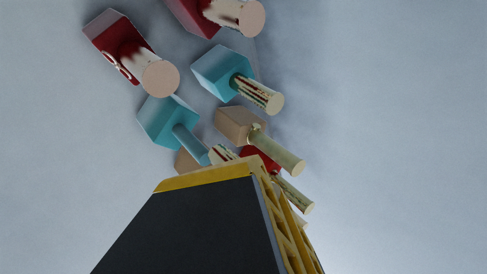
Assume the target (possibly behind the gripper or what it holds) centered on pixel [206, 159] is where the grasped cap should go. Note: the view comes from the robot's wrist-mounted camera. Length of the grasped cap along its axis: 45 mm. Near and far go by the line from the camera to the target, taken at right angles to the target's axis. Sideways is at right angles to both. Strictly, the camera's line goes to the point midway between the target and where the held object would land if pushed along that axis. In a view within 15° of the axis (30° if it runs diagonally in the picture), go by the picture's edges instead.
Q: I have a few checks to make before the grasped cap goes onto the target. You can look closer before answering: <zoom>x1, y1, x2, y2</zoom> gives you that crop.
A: <zoom>170, 100, 270, 200</zoom>
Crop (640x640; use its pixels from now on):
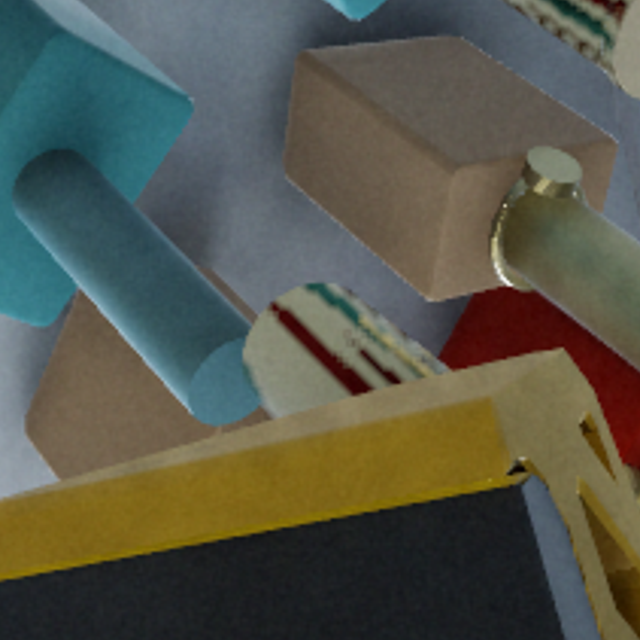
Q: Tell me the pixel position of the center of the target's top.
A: (234, 381)
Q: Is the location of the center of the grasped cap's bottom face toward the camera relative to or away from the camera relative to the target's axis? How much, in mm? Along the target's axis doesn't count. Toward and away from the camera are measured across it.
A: Toward, 2 mm
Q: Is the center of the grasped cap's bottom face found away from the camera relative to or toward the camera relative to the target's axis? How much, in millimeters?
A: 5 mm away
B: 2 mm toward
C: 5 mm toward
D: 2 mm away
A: B
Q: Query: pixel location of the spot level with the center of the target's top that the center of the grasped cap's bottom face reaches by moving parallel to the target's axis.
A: (278, 319)
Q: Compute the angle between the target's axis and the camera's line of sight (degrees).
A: 47°
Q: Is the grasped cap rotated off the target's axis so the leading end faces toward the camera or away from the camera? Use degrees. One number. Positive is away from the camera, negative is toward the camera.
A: 12
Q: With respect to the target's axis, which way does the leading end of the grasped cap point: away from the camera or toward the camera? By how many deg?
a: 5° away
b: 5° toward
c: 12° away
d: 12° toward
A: c
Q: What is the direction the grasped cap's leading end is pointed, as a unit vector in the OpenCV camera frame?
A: [-0.52, -0.34, 0.78]
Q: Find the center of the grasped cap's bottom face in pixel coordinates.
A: (308, 349)
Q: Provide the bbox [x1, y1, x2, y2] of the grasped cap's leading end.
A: [241, 282, 372, 415]
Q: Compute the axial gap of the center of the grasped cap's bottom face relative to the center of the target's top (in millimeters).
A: 5 mm
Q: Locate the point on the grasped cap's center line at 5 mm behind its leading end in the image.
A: (334, 373)
